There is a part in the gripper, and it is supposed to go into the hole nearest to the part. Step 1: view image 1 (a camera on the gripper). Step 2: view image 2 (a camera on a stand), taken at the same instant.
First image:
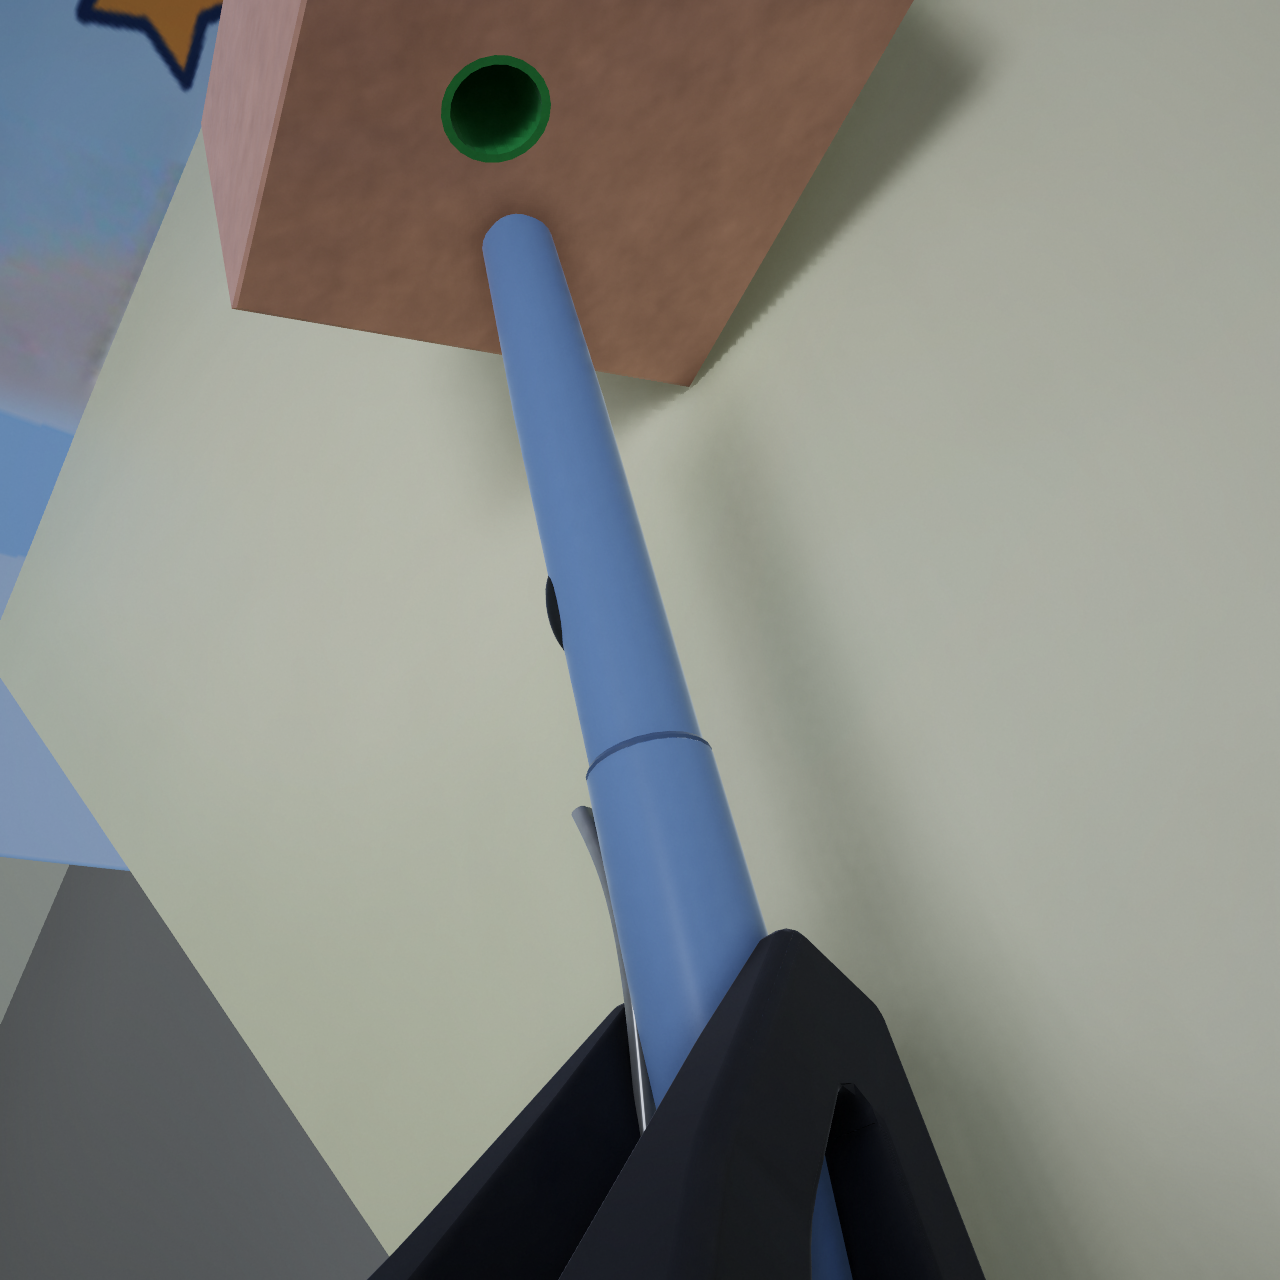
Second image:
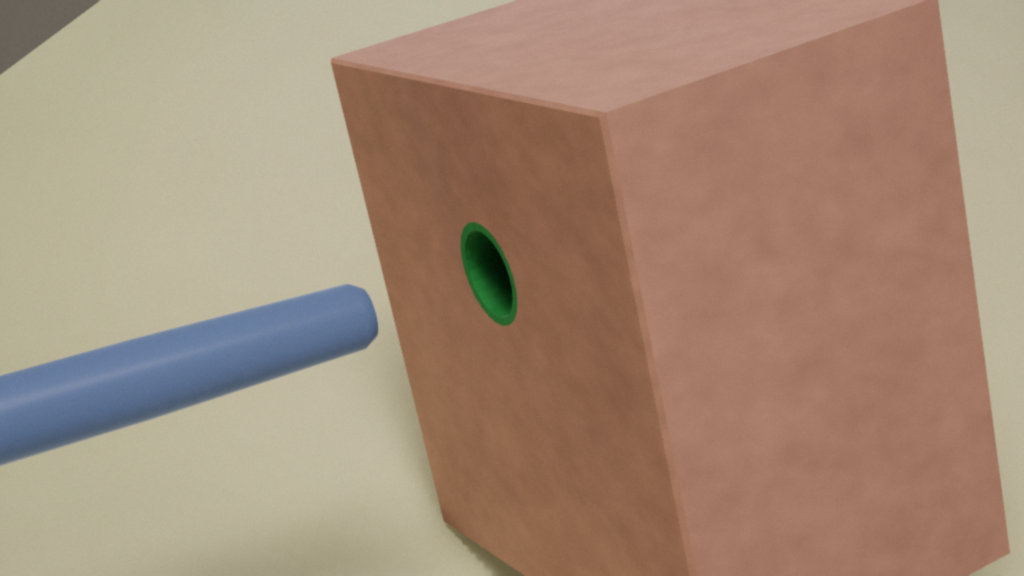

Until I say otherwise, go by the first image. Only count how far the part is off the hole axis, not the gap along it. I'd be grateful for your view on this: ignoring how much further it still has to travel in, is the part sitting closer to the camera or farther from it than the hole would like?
farther
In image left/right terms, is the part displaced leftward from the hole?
Yes
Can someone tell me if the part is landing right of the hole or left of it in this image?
It's landing left of it.
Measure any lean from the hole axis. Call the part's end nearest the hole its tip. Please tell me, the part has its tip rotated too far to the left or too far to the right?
Too far to the right.
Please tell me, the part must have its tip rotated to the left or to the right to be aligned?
To the left.
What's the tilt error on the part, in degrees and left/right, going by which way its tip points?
5.1° right
